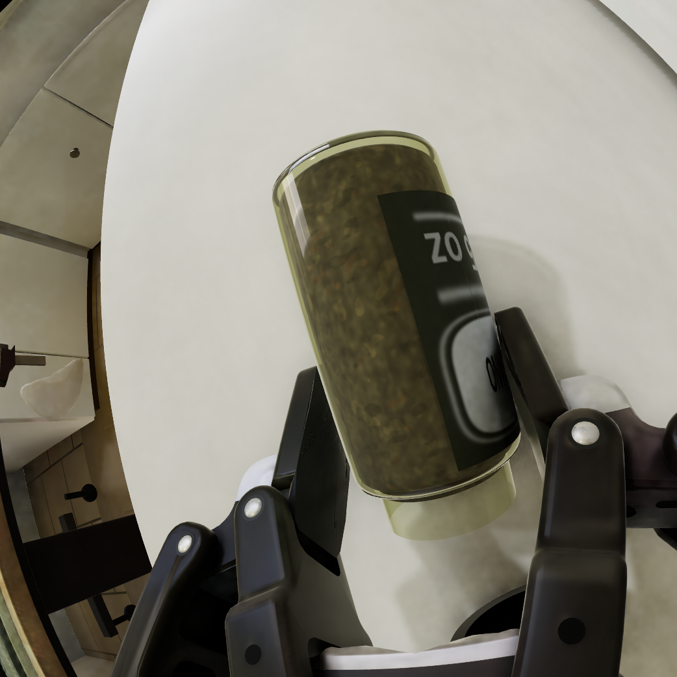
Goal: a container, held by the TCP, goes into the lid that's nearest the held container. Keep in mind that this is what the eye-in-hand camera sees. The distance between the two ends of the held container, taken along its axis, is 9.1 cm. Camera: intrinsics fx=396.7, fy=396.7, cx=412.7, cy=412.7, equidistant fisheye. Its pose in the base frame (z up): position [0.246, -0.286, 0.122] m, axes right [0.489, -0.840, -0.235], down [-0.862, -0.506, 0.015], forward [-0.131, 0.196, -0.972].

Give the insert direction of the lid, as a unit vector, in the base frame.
[-0.56, -0.83, 0.01]
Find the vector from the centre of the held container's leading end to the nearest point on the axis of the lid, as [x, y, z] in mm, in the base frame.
[3.9, -2.6, 2.3]
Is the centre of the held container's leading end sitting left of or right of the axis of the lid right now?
Left
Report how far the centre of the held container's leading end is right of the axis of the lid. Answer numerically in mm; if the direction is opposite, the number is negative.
-4
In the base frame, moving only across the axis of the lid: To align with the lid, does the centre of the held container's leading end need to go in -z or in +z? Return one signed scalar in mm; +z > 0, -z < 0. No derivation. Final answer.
2
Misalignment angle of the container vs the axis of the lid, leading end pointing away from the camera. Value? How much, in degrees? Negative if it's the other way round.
15
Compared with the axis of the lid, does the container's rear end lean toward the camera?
Yes
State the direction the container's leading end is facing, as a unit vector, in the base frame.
[-0.70, -0.68, -0.22]
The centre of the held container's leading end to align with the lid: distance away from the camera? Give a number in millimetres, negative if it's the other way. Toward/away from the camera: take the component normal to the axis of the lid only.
-3
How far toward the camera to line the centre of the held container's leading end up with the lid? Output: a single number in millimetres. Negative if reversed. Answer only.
3
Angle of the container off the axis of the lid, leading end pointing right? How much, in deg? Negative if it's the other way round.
-9
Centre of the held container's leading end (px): (451,505)
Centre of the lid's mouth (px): (521,618)
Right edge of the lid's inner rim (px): (578,589)
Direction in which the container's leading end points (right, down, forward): [0.28, 0.94, 0.17]
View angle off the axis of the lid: 62°
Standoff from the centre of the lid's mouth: 38 mm
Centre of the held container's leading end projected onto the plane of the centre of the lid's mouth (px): (506,620)
